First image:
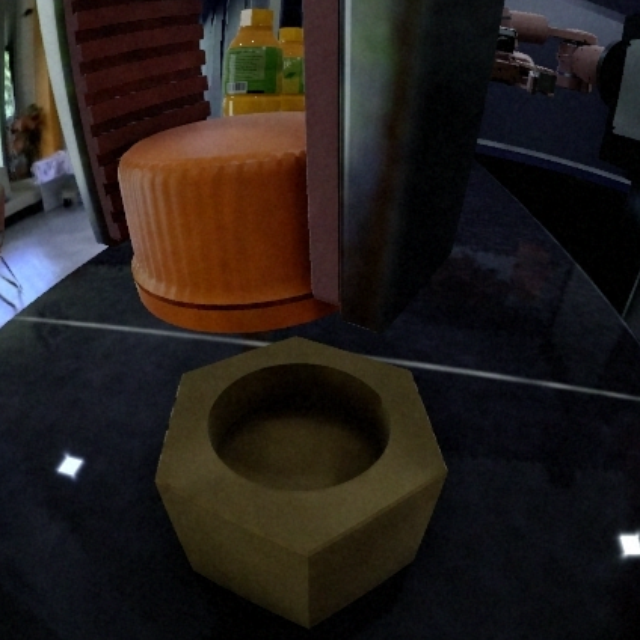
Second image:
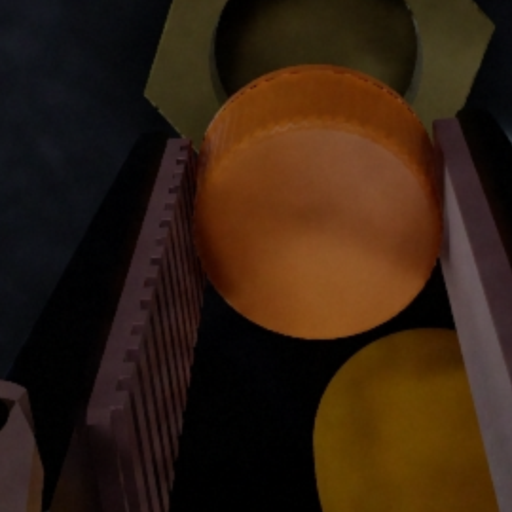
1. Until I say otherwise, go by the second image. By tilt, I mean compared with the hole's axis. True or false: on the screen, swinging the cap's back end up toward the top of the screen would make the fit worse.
False
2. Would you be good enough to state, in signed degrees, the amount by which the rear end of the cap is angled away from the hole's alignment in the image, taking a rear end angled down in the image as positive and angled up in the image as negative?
+6°
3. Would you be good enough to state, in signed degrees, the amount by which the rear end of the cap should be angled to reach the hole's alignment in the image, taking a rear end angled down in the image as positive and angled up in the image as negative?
-6°
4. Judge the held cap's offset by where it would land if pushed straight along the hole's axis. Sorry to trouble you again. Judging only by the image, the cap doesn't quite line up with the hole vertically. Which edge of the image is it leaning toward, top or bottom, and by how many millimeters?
Bottom, 9.1 mm
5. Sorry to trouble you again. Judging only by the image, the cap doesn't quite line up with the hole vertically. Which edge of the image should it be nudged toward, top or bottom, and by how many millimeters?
Top, 9.1 mm
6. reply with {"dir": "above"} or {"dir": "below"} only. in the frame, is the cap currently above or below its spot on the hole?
{"dir": "below"}
